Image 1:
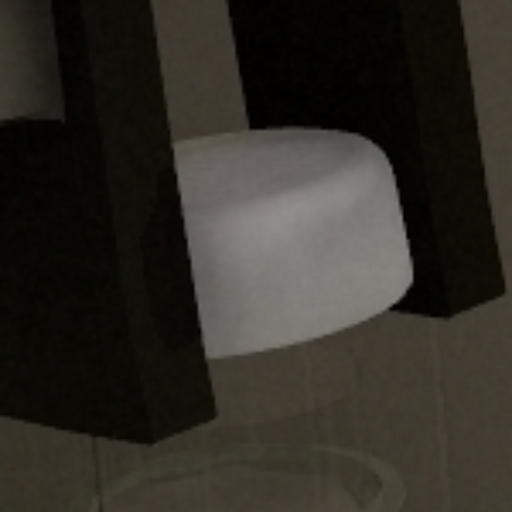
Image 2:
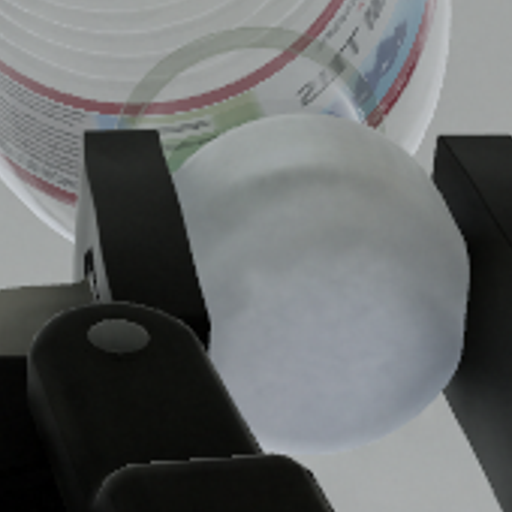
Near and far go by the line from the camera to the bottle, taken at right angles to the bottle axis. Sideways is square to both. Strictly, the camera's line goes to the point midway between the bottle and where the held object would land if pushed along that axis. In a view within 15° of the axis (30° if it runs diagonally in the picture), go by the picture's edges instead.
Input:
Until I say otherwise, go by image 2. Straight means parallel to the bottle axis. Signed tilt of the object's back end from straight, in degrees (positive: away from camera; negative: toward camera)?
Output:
-5°
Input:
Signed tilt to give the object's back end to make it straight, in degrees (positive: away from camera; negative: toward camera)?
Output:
+5°
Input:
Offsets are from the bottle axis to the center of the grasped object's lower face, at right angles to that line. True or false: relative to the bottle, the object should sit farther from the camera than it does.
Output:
False
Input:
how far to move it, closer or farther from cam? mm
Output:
closer, 2 mm
